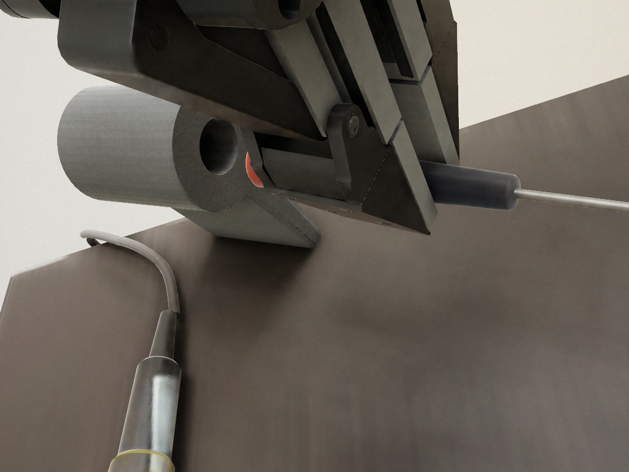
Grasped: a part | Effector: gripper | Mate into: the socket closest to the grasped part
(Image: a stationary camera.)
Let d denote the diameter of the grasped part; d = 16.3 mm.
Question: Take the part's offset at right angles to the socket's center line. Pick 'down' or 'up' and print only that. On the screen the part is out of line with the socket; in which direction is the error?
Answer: down

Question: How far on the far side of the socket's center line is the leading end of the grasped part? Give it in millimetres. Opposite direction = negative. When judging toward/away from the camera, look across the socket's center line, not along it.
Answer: -0.5

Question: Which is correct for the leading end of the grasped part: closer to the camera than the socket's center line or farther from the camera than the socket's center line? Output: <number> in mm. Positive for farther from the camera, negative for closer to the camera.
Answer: -0.5

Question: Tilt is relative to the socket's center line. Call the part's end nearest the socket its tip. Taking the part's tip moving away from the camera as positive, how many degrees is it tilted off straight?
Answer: 2.4°

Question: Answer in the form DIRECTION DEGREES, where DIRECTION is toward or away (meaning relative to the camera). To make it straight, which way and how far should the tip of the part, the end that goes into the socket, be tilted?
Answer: toward 2.4

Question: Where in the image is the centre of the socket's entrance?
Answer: (219, 146)

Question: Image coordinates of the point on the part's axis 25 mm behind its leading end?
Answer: (328, 169)

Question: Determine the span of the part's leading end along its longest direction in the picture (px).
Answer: 53

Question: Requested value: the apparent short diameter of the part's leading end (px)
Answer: 34

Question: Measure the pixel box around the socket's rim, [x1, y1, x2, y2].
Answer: [199, 117, 238, 174]

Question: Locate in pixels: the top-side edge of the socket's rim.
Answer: (220, 117)

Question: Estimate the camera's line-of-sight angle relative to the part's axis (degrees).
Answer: 49.6

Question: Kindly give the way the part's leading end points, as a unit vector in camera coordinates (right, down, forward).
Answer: [-0.80, -0.16, 0.57]

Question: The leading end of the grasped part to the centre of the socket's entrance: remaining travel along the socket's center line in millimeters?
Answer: 18.2 mm

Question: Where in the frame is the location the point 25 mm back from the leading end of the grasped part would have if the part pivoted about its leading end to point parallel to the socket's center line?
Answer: (330, 163)

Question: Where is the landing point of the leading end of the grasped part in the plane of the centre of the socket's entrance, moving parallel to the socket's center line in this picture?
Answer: (218, 159)
